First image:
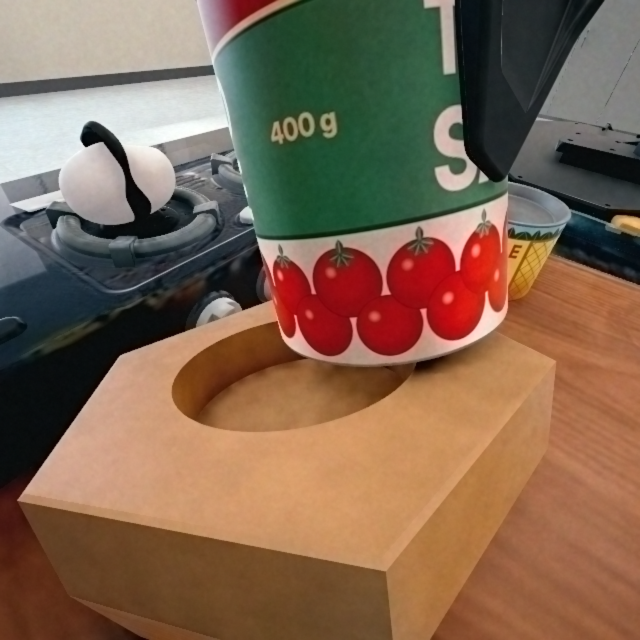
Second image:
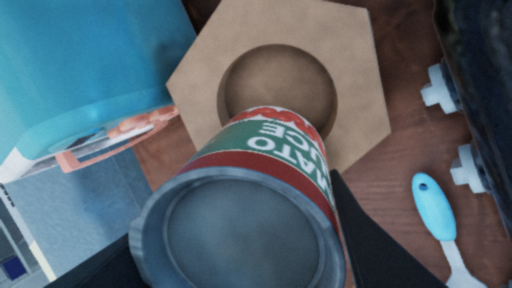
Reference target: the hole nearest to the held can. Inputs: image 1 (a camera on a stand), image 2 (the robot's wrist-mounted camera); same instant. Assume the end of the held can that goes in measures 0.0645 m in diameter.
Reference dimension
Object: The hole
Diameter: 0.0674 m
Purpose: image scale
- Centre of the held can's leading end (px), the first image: [386, 311]
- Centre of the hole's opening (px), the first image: [295, 356]
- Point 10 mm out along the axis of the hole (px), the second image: [273, 113]
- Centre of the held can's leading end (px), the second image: [268, 160]
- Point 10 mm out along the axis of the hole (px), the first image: [289, 323]
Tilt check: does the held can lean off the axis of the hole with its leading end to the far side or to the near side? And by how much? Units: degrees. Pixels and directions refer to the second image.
Far side, 4 degrees
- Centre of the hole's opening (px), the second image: [275, 108]
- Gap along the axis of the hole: 6 mm
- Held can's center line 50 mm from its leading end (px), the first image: [363, 127]
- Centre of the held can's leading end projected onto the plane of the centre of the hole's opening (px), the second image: [270, 155]
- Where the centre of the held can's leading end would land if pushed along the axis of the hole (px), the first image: [388, 331]
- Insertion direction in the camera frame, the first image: [0.13, 0.93, 0.34]
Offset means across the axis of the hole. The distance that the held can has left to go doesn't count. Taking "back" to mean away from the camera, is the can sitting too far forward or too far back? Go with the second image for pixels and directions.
too far back
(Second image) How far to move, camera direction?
29 mm toward the camera.
